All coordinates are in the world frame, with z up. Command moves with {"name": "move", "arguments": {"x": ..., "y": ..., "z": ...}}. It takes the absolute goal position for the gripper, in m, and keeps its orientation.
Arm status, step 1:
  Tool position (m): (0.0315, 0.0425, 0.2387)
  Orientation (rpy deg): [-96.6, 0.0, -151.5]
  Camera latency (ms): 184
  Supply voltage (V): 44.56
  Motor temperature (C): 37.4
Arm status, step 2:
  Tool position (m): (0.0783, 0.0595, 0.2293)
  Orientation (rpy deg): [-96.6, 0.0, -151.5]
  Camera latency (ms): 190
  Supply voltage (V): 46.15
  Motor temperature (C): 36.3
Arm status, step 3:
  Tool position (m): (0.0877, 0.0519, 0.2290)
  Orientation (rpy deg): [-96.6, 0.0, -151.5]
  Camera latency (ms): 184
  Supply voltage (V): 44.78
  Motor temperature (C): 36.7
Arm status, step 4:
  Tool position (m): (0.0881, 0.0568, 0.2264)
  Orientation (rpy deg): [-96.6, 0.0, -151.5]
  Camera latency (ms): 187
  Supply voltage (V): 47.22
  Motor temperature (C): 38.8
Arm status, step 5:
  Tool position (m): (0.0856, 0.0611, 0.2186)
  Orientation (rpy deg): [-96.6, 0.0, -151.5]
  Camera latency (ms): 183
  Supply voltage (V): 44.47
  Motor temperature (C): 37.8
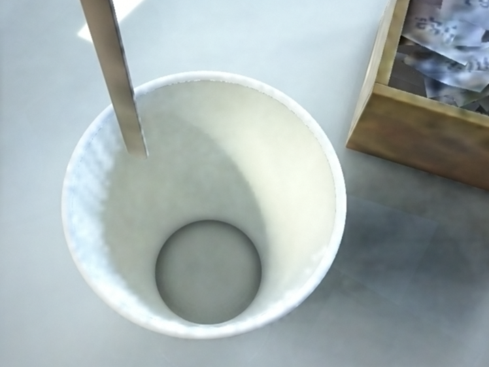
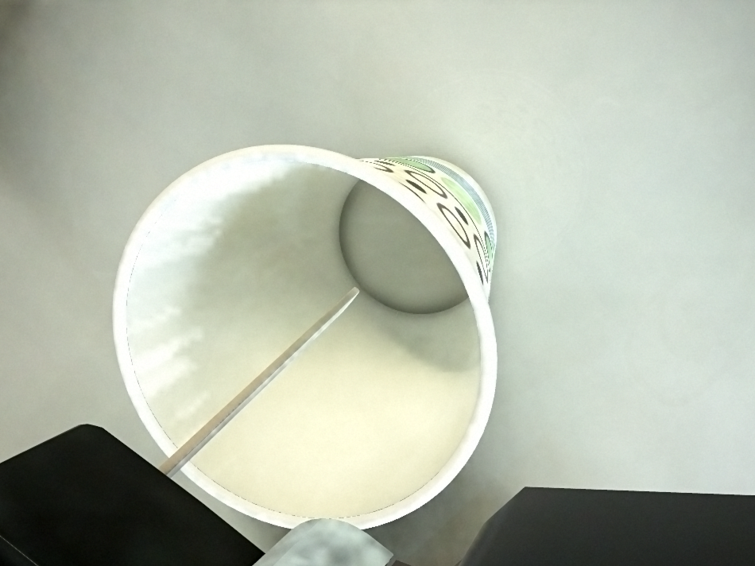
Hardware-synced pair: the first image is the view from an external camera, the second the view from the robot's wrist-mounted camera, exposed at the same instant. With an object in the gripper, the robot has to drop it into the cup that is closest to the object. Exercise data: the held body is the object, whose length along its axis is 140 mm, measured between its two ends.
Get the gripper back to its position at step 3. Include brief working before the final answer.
Now at (0.0856, 0.0611, 0.2186)
Move by (0.0021, -0.0092, 0.0104)
x: 0.0856 + 0.0021 = 0.0877
y: 0.0611 - 0.0092 = 0.0519
z: 0.2186 + 0.0104 = 0.2290
Final answer: {"name": "move", "arguments": {"x": 0.0877, "y": 0.0519, "z": 0.2290}}
